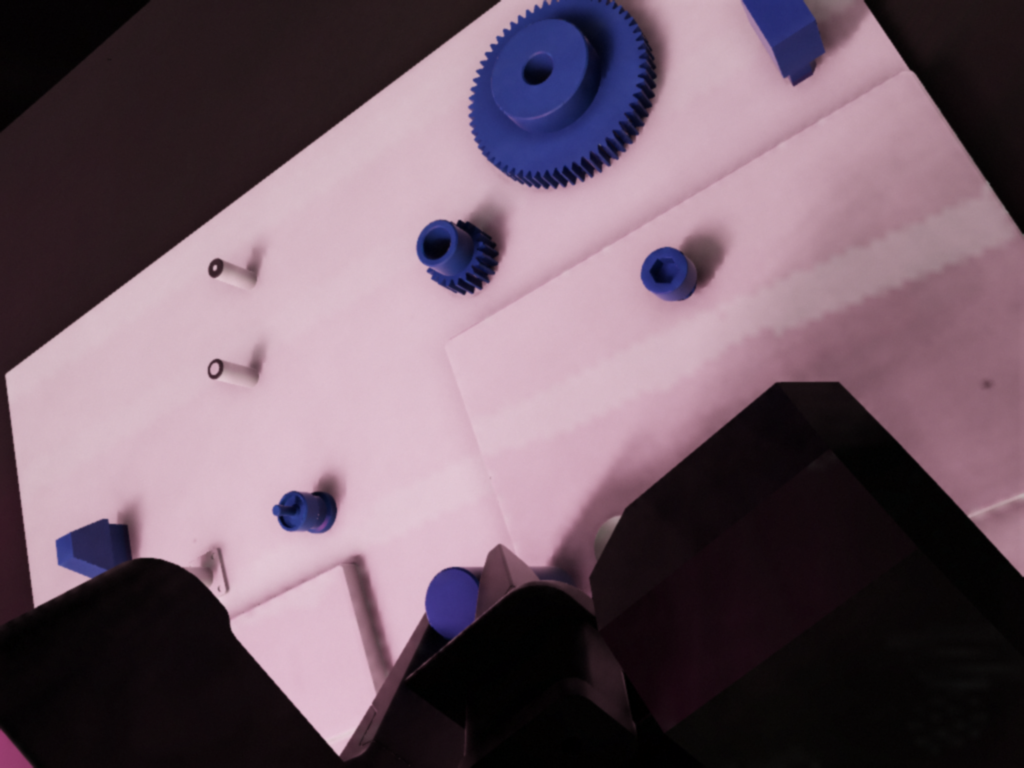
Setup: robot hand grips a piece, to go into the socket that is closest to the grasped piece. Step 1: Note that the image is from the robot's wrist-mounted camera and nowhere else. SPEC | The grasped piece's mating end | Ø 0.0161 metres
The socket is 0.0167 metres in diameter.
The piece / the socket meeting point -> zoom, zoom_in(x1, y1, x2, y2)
zoom_in(360, 440, 640, 720)
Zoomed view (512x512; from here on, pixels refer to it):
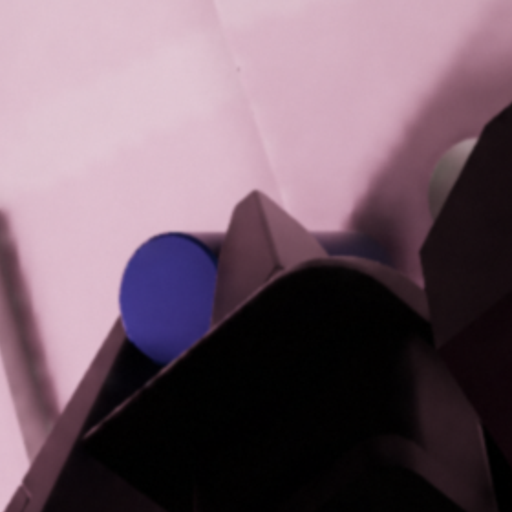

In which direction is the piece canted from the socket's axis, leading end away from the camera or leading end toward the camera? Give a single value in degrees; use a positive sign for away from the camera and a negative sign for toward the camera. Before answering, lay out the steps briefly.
If it were straight, the piece would be seen about 26° from end-on
It's seen about 27° from end-on
Its rear end leans 27 - 26 = 1° away from the camera, so its leading end points toward the camera
=> -1

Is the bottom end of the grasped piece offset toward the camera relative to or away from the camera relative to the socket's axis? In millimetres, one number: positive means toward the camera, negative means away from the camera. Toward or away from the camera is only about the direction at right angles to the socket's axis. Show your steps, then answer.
Leading end at (352, 285), socket at (482, 196)
Gap along the axis ≈ 3.6 mm
Pushed straight in, it lands at (362, 284)
Its miss has a component of 123.9 px away from the camera
Scale that way ≈ 6.2 px/mm
Offset = 123.9 / 6.2 = 20.0 mm
=> -20.0
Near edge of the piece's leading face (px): (401, 284)
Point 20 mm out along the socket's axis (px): (428, 194)
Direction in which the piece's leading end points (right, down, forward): [0.49, 0.18, 0.85]
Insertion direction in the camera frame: [0.47, 0.18, 0.86]
